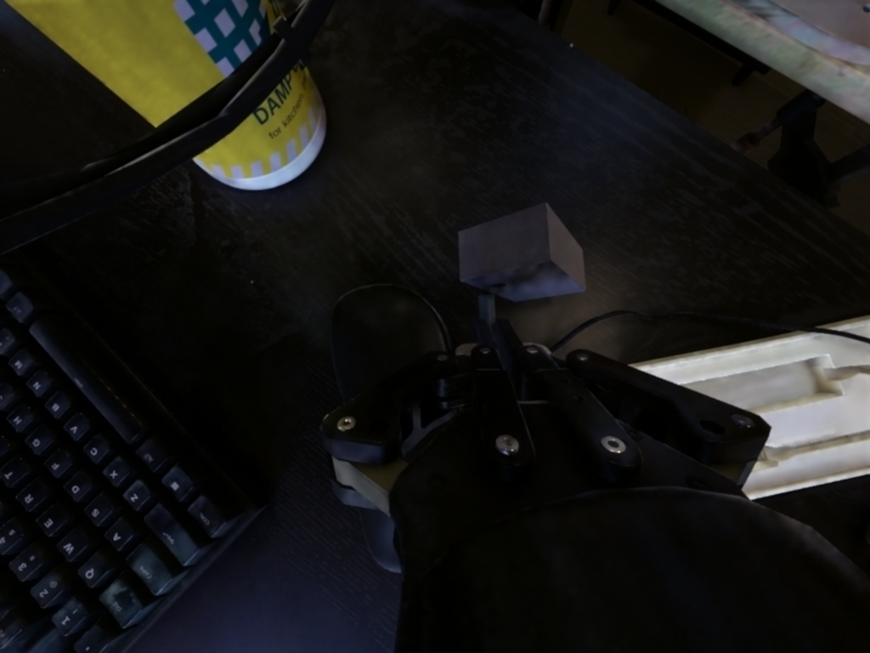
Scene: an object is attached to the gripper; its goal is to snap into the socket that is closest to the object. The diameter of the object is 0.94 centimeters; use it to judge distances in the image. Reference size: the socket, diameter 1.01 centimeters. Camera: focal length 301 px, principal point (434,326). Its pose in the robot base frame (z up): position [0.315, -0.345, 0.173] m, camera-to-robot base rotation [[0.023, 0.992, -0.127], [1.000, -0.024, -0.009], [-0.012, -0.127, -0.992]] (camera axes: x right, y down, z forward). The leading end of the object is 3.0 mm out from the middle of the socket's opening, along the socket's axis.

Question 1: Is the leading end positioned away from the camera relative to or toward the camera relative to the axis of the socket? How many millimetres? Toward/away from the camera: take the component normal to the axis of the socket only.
Can't tell exactly from this view: somewhere between 1 mm away and 12 mm away. A closer look or another angle would help.
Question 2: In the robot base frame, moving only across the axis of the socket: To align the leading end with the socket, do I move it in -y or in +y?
+y
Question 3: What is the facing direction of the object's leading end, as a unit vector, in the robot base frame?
[-1.00, -0.01, 0.02]
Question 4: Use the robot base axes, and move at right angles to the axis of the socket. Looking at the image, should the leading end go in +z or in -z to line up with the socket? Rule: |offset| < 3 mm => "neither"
+z
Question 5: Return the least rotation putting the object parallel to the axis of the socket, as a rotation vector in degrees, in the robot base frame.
[0, -1, -1]
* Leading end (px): (486,292)
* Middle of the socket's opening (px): (497,285)
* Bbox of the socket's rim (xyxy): [489, 283, 506, 287]
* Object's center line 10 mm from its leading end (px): (486,309)
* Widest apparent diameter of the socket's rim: 18 px
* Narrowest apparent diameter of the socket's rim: 4 px
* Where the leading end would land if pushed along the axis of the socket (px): (485,287)
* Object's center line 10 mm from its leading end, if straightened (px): (486,309)
